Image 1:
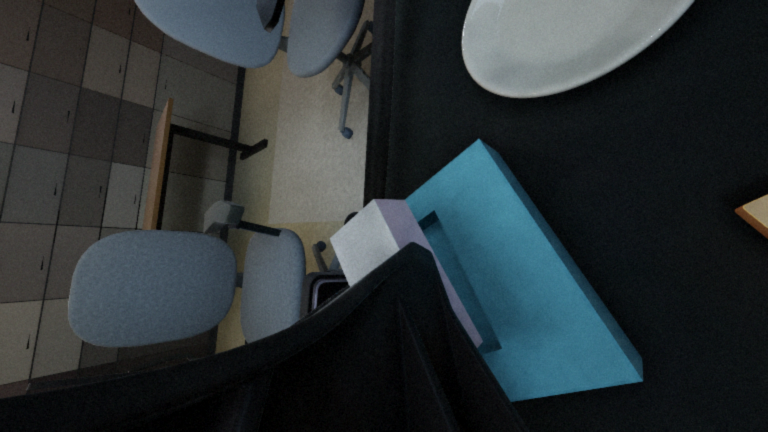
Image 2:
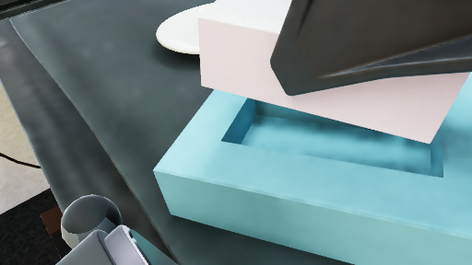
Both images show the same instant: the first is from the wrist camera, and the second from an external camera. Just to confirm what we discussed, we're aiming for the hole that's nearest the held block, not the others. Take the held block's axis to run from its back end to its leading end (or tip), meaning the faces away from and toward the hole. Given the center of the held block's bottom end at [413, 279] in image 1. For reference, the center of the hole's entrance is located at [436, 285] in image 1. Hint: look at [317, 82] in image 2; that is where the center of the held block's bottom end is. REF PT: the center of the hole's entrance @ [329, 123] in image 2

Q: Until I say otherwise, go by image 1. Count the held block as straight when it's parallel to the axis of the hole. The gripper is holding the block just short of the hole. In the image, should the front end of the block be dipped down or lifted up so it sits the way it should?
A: down
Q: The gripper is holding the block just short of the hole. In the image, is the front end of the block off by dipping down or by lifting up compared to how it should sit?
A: up
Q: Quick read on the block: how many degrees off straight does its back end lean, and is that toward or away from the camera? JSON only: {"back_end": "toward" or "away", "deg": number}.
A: {"back_end": "toward", "deg": 3}
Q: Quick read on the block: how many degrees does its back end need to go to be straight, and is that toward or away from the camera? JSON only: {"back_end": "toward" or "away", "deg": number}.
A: {"back_end": "away", "deg": 3}
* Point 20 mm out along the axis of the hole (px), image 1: [412, 288]
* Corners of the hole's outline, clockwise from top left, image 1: [390, 241], [434, 210], [502, 348], [438, 367]
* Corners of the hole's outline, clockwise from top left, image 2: [253, 87], [439, 106], [443, 178], [220, 141]
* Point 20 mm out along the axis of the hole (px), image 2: [331, 75]
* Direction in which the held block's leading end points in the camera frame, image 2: [-0.02, 0.74, 0.68]
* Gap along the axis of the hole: 16.8 mm
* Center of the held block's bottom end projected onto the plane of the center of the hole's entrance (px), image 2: [316, 122]
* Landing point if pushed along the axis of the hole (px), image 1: [432, 277]
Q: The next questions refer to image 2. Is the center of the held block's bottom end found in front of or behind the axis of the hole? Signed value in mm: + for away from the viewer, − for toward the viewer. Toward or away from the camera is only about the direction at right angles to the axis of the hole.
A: 0.8
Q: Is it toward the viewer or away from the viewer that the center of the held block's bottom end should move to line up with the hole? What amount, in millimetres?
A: 0.8 mm toward
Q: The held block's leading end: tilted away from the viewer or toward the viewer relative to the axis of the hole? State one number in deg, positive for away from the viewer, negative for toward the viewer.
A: 1
